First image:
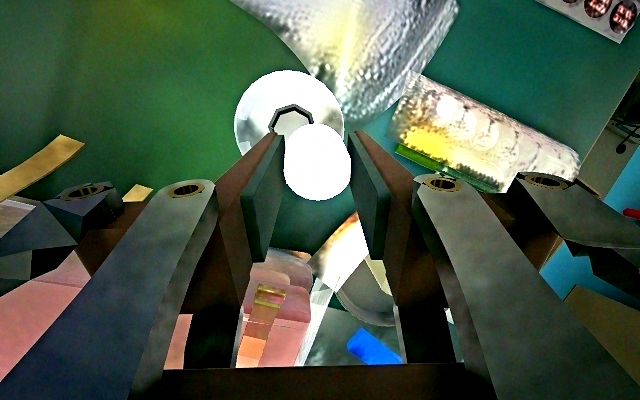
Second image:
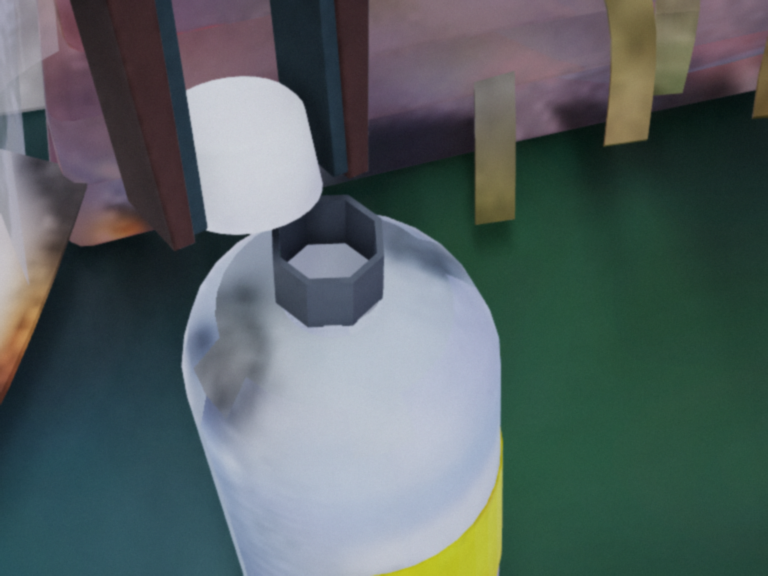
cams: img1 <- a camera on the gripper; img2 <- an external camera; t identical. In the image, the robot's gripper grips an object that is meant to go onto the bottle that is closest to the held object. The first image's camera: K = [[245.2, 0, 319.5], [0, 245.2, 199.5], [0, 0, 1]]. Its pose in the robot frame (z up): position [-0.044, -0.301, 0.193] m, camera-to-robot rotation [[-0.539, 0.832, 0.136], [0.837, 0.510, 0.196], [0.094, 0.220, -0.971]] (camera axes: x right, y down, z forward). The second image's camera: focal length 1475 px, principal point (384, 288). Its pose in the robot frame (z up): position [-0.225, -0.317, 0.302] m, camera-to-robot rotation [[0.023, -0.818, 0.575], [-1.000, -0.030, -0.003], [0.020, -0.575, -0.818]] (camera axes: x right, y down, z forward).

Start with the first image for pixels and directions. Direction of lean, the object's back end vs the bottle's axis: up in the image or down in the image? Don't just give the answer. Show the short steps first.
Leading end at (315, 154)
10 mm back along its center line: (315, 162)
If it were straight, that would be at (317, 155)
The difference has a component of 7.6 px down in the image
At about 2.37 px/mm, that's 7.6 / 2.37 = 3.2 mm
Its back end leans asin(3.2 / 10) = 19° that way, so its leading end points up in the image
Final answer: down
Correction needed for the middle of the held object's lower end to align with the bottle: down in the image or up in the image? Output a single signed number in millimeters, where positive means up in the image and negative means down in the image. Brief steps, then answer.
Leading end at (315, 154), bottle at (292, 129)
Gap along the axis ≈ 8.3 mm
Pushed straight on, it lands at (314, 153)
Its miss has a component of 24.3 px down in the image
Scale that way ≈ 2.09 px/mm
Offset = 24.3 / 2.09 = 11.6 mm
Final answer: 11.6
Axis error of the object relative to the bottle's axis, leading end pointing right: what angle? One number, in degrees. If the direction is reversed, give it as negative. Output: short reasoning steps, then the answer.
Leading end at (315, 154)
10 mm back along its center line: (315, 162)
If it were straight, that would be at (317, 155)
The difference has a component of 1.5 px left
At about 2.33 px/mm, that's 1.5 / 2.33 = 0.6 mm
Its back end leans asin(0.6 / 10) = 3° that way, so its leading end points right
Final answer: 3
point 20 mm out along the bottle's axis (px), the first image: (291, 126)
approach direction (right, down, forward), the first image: [-0.09, -0.22, 0.97]
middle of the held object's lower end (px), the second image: (251, 193)
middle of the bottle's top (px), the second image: (327, 238)
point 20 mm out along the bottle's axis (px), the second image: (326, 173)
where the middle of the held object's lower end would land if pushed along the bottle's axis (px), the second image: (253, 219)
